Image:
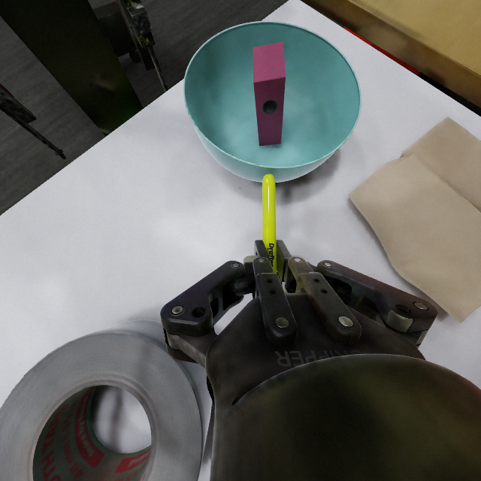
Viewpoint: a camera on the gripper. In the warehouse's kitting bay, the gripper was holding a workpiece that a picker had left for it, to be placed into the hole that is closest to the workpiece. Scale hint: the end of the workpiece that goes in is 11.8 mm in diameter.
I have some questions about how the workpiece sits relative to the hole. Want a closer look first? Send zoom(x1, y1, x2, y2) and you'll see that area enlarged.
zoom(200, 60, 390, 250)
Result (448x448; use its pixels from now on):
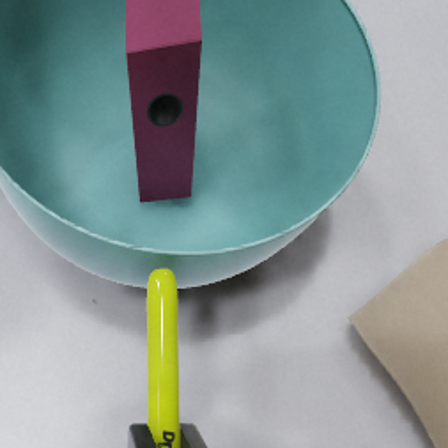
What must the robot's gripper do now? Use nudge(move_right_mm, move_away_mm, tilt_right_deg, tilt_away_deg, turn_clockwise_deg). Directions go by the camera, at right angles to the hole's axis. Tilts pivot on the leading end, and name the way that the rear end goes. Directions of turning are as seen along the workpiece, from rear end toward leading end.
nudge(3.7, 0.4, 1, -10, 0)
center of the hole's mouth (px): [164, 110]
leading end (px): [161, 271]
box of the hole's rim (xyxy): [149, 95, 180, 124]
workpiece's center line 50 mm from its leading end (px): [163, 401]
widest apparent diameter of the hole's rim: 33 px
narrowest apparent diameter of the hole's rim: 27 px
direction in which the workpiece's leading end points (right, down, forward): [-0.01, -1.00, 0.05]
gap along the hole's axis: 75.8 mm
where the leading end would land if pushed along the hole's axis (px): [155, 111]
